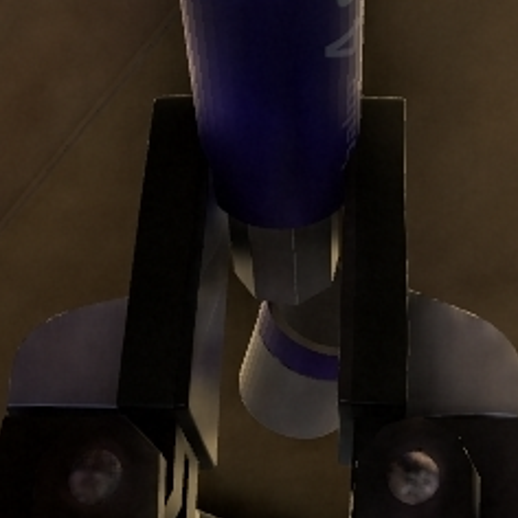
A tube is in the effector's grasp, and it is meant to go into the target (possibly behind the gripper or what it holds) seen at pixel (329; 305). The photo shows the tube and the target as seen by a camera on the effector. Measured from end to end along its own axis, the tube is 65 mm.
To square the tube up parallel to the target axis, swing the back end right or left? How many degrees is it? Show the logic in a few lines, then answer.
Leading end at [286, 262]
30 mm back along its center line: [279, 95]
If it were straight, that would be at [349, 80]
The difference has a component of 58.8 px left
At about 9.12 px/mm, that's 58.8 / 9.12 = 6.4 mm
Its back end leans asin(6.4 / 30) = 12° that way, so its leading end points right
So: right, 12 degrees

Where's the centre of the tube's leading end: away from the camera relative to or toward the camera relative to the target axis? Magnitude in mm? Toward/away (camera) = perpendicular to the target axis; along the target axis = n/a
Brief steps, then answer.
Leading end at [286, 262], target at [329, 305]
Gap along the axis ≈ 10.1 mm
Pushed straight in, it lands at [269, 313]
Its miss has a component of 28.0 px toward the camera
Scale that way ≈ 5.31 px/mm
Offset = 28.0 / 5.31 = 5.3 mm
So: toward, 5.3 mm

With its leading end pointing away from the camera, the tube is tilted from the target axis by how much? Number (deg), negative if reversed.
11
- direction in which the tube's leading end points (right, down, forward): [-0.03, 0.63, 0.77]
